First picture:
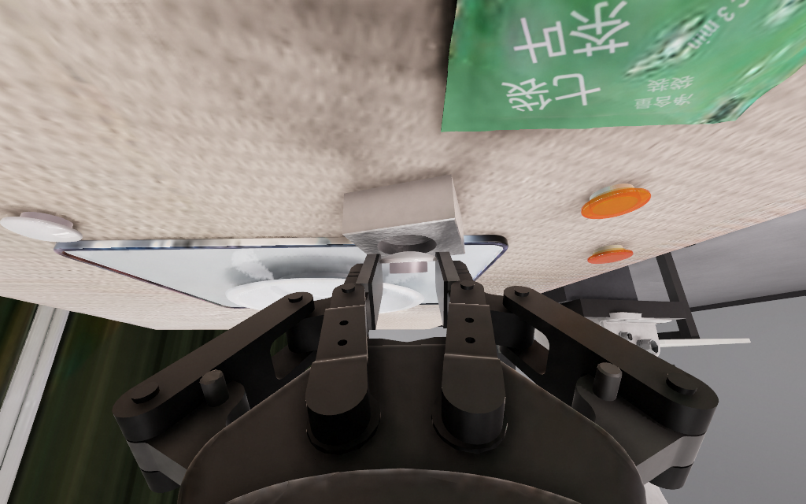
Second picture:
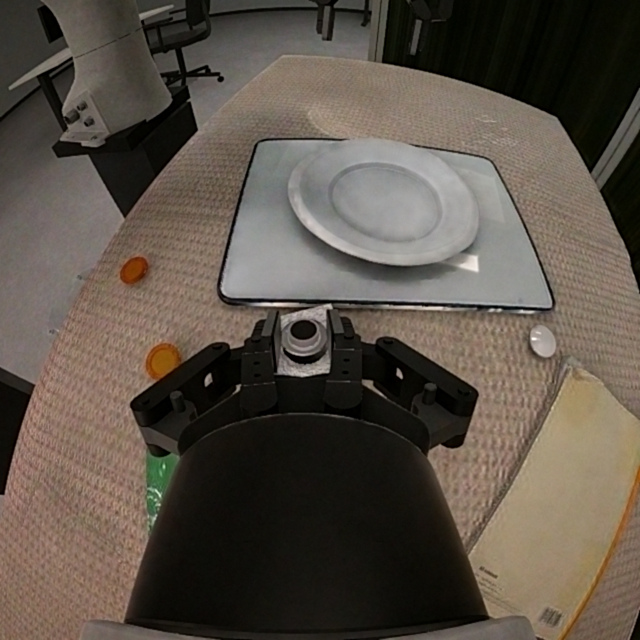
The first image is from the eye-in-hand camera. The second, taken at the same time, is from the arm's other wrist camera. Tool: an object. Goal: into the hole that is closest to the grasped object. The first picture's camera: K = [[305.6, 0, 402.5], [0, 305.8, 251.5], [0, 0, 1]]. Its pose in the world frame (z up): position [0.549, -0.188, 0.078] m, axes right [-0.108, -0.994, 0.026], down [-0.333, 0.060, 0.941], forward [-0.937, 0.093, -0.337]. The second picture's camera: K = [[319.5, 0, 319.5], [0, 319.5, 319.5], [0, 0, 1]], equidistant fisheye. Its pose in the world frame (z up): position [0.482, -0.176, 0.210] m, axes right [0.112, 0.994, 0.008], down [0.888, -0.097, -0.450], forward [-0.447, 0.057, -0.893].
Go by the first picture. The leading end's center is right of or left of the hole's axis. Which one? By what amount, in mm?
right, 0.3 mm
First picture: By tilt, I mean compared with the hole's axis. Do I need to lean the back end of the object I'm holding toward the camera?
Yes.
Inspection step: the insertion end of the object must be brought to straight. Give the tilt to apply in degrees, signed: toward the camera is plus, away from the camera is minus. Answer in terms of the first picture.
-17°
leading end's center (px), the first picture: (407, 251)
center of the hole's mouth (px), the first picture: (406, 246)
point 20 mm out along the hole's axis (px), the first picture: (408, 284)
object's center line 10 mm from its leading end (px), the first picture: (408, 271)
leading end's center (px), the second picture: (304, 341)
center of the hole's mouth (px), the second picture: (305, 342)
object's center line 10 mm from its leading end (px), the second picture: (303, 330)
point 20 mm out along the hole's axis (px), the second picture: (303, 328)
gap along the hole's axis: 3.0 mm
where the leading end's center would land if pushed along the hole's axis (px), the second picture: (304, 342)
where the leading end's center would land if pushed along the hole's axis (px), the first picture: (407, 245)
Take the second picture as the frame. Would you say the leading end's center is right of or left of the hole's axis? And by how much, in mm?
left, 0.4 mm
